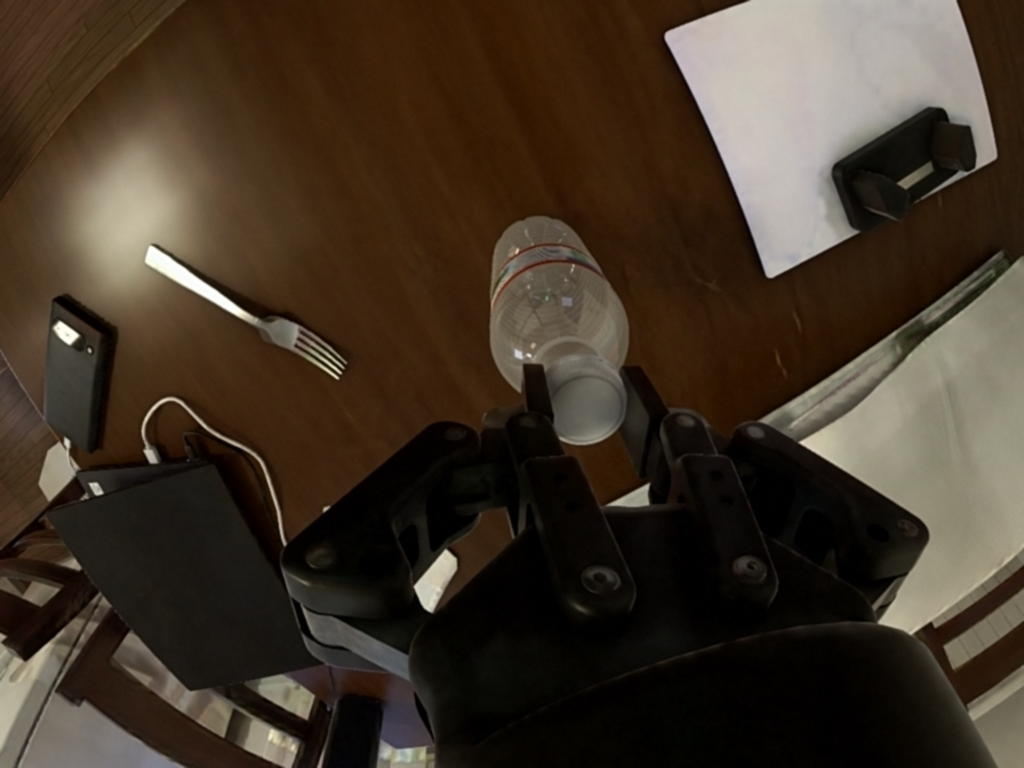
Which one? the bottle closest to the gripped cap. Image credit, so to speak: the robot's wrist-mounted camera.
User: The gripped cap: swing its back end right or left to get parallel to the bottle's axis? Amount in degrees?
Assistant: Left, 1 degree
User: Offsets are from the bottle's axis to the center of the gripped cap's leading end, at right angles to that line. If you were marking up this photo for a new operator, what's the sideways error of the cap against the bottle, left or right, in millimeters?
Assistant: Right, 2.0 mm
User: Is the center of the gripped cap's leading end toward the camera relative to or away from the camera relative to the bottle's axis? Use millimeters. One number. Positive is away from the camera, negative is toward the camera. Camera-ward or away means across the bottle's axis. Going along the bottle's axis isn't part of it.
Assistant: -5.5
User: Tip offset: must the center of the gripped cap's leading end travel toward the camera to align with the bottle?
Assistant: No
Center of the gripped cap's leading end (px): (580,392)
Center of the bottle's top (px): (572,384)
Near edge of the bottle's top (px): (564,355)
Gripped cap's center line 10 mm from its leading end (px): (584,407)
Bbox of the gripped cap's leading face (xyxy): [537, 353, 622, 429]
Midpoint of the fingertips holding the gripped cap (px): (579,390)
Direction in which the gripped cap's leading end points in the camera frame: [-0.03, -0.45, 0.89]
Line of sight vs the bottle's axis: 29 degrees
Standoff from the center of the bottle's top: 16.6 mm
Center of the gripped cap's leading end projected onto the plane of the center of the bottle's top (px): (574,370)
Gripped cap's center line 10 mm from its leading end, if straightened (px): (584,407)
